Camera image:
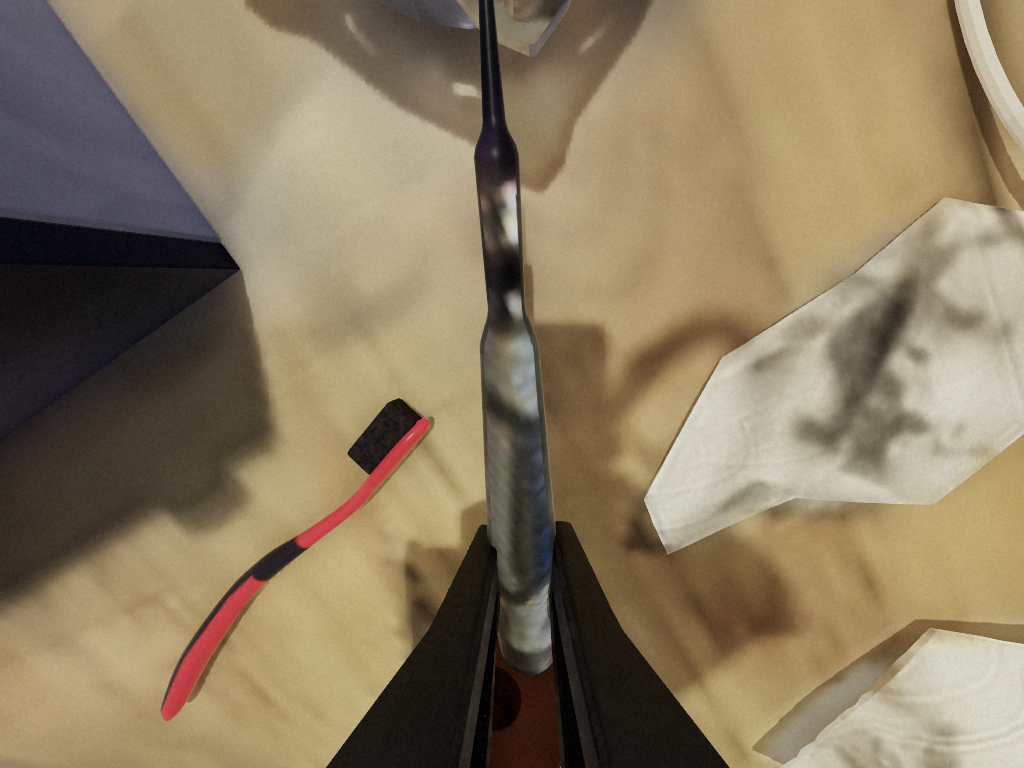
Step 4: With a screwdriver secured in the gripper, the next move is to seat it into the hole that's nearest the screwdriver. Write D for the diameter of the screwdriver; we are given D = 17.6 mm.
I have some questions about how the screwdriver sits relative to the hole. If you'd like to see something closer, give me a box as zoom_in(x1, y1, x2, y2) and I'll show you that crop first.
zoom_in(330, 388, 710, 768)
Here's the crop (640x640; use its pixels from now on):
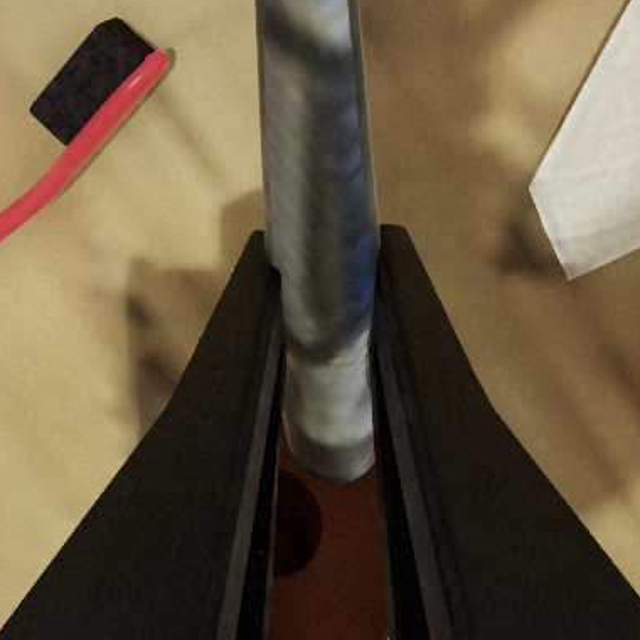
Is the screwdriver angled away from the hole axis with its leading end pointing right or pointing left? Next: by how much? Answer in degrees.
10 degrees right
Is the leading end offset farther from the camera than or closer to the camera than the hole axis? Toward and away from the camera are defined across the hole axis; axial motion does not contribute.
Closer
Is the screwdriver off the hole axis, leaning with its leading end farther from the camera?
Yes
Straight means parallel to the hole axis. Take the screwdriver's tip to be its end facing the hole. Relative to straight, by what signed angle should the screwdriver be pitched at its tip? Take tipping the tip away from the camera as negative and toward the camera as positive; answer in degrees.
+16°
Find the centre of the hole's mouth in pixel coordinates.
(271, 518)
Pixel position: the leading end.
(334, 428)
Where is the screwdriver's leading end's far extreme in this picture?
(342, 380)
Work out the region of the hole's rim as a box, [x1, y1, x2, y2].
[219, 467, 321, 577]
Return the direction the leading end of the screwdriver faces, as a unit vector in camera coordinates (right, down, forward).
[0.06, 0.88, 0.47]
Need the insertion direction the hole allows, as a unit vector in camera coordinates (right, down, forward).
[-0.18, 0.95, 0.26]
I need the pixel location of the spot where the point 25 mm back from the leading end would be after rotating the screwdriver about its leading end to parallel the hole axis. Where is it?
(363, 311)
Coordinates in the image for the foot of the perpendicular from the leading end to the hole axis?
(295, 410)
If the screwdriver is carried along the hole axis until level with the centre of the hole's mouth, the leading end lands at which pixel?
(308, 537)
